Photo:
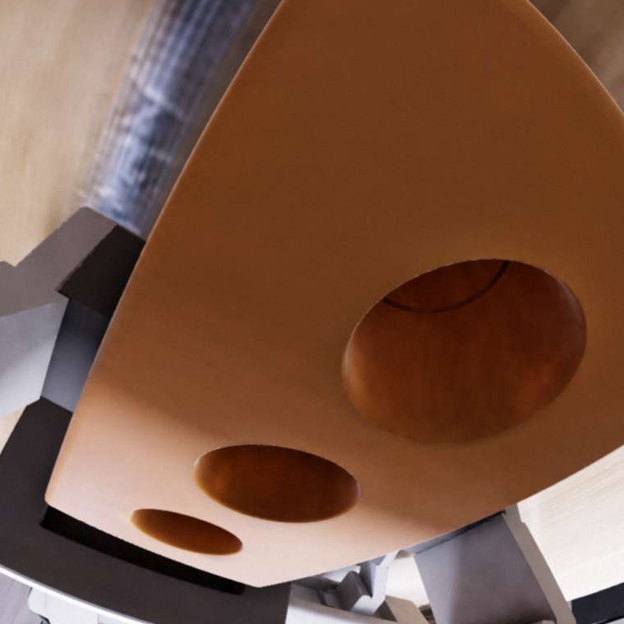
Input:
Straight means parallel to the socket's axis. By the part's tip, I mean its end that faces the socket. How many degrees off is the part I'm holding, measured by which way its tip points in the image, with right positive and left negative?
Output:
-5°
